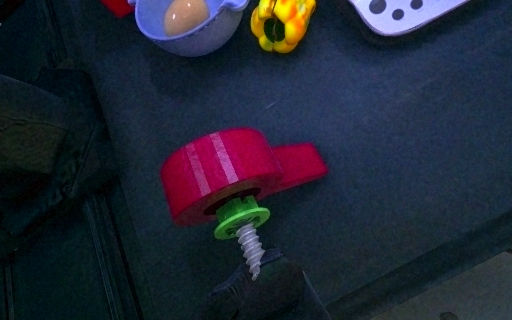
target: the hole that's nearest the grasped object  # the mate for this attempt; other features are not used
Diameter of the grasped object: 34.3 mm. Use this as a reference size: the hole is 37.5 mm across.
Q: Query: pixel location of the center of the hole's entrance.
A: [233, 202]

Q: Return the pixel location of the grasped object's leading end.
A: [236, 206]

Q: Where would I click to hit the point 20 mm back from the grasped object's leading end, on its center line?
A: [248, 237]

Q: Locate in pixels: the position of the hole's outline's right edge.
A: [261, 190]

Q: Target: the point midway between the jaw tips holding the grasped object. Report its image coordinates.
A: [262, 260]

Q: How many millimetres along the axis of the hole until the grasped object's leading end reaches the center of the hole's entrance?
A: 3 mm

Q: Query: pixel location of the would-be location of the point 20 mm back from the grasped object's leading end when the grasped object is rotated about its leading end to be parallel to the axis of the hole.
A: [248, 238]

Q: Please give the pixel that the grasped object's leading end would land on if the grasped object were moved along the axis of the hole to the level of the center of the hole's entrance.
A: [234, 202]

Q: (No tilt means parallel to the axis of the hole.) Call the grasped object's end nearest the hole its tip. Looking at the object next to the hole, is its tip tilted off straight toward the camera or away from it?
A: Its tip is tilted off away from the camera.

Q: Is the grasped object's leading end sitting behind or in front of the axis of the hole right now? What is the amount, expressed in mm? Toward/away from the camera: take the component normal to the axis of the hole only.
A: Hard to tell from this view: somewhere between 4 mm in front and 8 mm behind. I'd look again from closer, or from another side.

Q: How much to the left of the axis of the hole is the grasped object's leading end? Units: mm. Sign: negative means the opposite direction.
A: -1

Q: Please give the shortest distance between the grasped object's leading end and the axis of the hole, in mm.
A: 2
